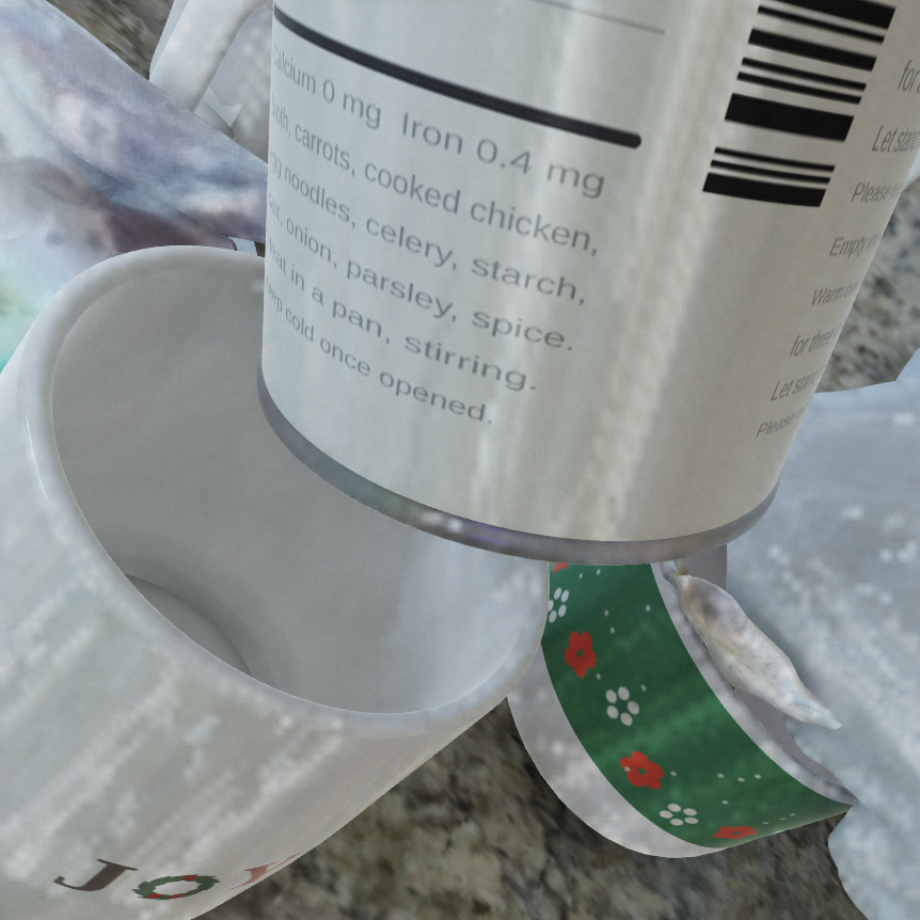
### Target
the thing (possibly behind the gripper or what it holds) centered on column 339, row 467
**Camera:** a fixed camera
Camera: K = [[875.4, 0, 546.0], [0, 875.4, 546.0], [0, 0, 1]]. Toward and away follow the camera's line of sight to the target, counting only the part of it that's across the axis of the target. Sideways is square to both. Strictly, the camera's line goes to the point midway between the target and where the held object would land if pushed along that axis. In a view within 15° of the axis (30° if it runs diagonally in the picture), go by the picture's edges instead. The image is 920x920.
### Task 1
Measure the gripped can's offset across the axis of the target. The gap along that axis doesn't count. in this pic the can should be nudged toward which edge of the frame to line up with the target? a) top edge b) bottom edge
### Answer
a

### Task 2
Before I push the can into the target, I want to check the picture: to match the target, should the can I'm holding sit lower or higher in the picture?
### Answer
higher

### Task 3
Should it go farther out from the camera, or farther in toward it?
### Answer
Farther in toward the camera, 6.0 mm.

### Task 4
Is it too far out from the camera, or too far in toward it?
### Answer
Too far out from the camera, 6.0 mm.

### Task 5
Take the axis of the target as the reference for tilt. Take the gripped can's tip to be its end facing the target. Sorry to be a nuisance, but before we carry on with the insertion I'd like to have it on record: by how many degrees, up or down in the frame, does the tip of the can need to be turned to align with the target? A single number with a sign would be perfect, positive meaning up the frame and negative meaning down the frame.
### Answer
+31°

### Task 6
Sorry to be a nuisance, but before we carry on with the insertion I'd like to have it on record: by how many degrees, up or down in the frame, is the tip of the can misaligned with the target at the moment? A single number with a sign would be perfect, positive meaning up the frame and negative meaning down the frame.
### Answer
-31°
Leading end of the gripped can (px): (526, 406)
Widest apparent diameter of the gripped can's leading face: 527 px
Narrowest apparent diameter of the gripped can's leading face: 241 px
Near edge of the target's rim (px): (167, 618)
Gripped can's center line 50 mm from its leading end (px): (615, 17)
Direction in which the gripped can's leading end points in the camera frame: [-0.21, 0.79, 0.57]
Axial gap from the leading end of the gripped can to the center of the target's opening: 28.2 mm
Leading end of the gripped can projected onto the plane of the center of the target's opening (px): (416, 508)
